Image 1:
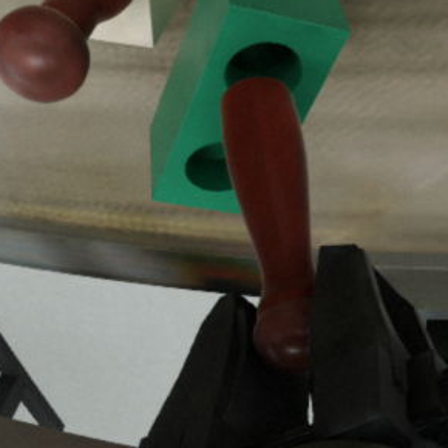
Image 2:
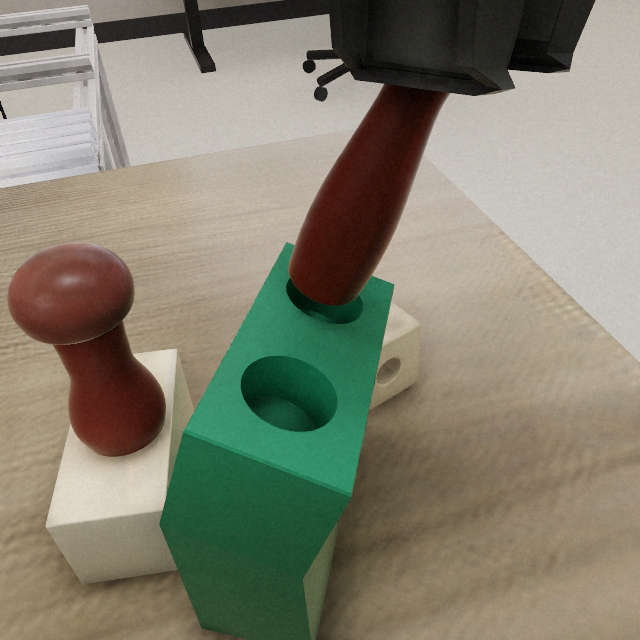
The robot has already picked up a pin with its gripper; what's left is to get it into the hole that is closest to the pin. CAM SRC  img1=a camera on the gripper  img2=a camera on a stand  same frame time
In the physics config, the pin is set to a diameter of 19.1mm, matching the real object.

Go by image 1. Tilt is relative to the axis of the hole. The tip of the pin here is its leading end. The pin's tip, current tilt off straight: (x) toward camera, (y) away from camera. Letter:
x
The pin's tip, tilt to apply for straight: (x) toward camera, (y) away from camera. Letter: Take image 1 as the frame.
y
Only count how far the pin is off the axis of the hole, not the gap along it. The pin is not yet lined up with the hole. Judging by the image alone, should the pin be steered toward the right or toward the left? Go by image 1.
Toward the right
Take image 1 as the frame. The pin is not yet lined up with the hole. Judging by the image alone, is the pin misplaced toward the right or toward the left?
Toward the left
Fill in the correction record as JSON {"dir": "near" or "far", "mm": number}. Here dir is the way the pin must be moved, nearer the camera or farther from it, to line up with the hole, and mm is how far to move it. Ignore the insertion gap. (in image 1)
{"dir": "near", "mm": 2}
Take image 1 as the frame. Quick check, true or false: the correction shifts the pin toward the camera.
True
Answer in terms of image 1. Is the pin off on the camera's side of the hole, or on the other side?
the other side
